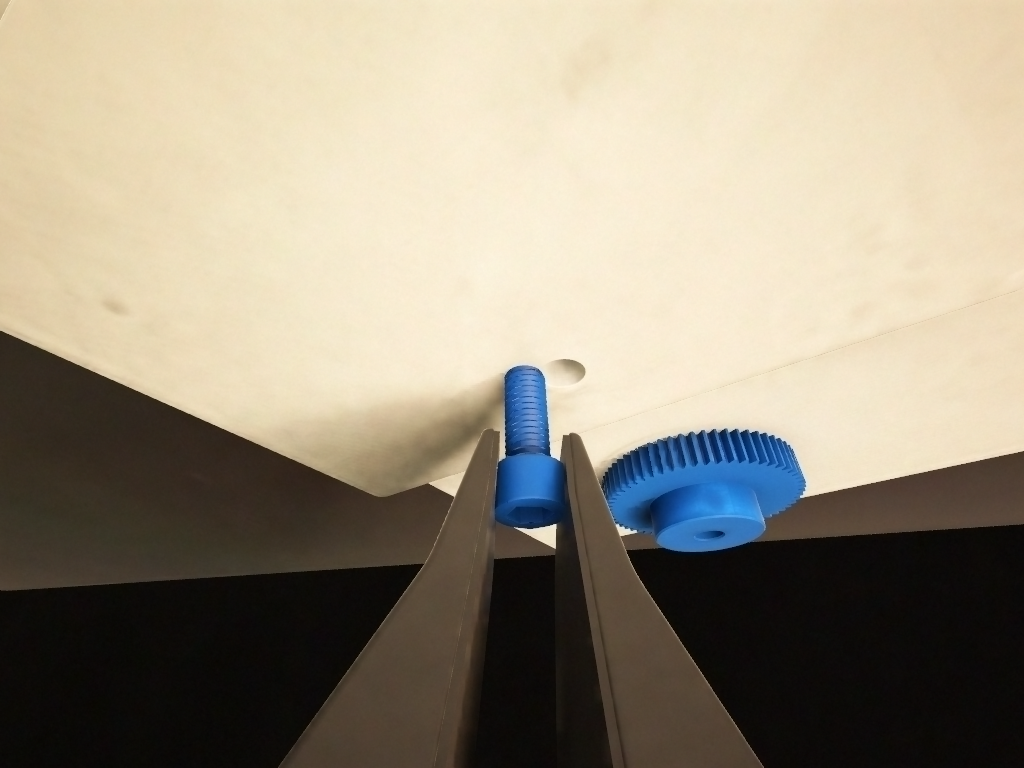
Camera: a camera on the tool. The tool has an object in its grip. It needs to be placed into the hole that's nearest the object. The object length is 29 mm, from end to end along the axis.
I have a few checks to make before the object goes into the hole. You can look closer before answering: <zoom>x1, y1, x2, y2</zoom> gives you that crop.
<zoom>400, 340, 590, 530</zoom>
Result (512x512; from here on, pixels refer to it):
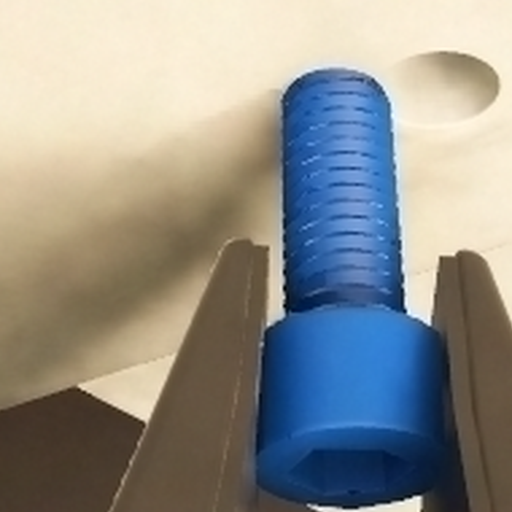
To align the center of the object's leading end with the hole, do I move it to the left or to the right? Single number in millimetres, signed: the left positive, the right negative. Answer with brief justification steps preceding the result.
Leading end at [336, 102], hole at [437, 91]
Gap along the axis ≈ 0.3 mm
Pushed straight in, it lands at [336, 99]
Its miss has a component of 102.0 px to the left
Scale that way ≈ 13.58 px/mm
Offset = 102.0 / 13.58 = 7.5 mm
Answer: -7.5
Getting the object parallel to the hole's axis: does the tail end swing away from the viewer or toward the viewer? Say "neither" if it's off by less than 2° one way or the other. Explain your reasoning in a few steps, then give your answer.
If it were straight, the object would be seen about 53° from end-on
It's seen about 52° from end-on
Its tail end leans 53 - 52 = 1° toward the viewer, so its leading end points away from the viewer
Answer: neither
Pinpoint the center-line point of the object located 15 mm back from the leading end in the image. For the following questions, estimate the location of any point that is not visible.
[343, 278]
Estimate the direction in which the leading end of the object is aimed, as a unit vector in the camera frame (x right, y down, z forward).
[-0.02, -0.79, 0.61]
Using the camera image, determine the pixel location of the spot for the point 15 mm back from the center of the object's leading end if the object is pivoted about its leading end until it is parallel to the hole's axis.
[341, 280]
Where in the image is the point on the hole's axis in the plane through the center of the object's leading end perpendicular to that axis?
[438, 94]
